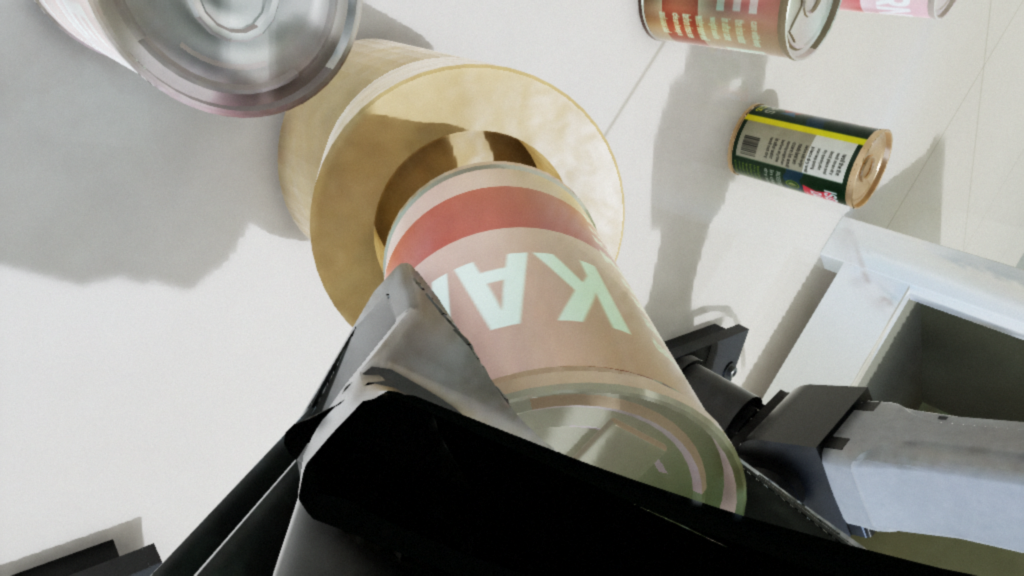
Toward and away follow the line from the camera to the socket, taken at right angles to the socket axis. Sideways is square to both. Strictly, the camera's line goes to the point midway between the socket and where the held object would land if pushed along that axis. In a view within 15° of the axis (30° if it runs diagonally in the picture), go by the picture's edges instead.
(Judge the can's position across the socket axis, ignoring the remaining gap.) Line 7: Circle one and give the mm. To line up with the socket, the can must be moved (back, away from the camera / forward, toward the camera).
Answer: Forward, toward the camera, 2.4 mm

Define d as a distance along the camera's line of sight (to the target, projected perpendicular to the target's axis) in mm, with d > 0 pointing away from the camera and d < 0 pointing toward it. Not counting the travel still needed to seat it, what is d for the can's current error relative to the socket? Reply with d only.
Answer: 2.4

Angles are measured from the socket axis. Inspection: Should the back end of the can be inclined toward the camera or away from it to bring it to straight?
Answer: The back end should be inclined 3° toward the camera.

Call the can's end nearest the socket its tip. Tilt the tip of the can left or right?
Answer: Left

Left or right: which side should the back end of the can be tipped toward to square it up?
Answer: Right

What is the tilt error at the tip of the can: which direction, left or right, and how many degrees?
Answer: Right, 8°
